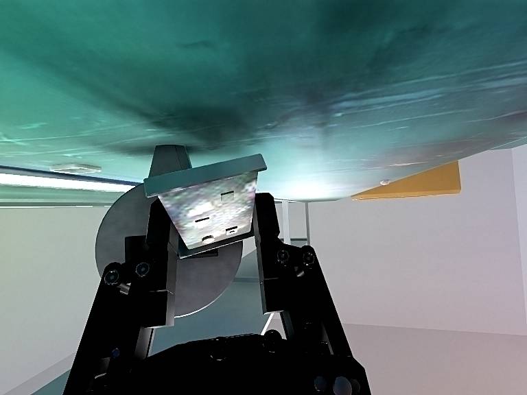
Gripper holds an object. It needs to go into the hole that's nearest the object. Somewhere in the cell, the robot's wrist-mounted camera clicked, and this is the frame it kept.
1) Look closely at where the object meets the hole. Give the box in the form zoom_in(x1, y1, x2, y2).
zoom_in(70, 105, 360, 395)
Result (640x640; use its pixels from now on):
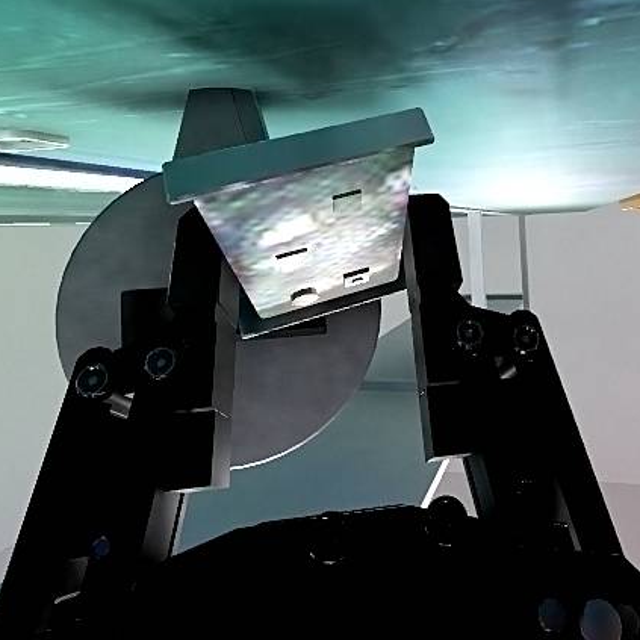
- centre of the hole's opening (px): (227, 313)
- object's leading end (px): (329, 292)
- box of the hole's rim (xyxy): [120, 277, 327, 351]
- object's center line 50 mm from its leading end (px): (311, 193)
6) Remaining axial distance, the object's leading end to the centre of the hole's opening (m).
Can't tell exactly from nearly end-on: probably 0.0000 to 0.0100 m. A side view would settle it.
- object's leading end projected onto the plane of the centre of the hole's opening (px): (329, 290)
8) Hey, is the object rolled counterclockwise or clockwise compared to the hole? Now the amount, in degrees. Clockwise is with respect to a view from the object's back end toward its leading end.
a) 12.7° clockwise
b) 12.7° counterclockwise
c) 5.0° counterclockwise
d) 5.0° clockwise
b
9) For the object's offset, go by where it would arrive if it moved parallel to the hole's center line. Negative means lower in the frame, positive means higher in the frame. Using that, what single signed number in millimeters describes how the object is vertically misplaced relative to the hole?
+5.0 mm
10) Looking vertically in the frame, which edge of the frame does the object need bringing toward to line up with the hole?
The bottom edge
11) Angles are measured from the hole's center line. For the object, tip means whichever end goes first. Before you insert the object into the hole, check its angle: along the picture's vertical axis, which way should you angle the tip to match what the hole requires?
Up
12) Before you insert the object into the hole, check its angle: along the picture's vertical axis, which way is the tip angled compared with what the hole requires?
Down
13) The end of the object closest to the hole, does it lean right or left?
It leans right.
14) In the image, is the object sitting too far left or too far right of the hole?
Right
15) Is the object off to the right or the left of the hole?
It's off to the right.
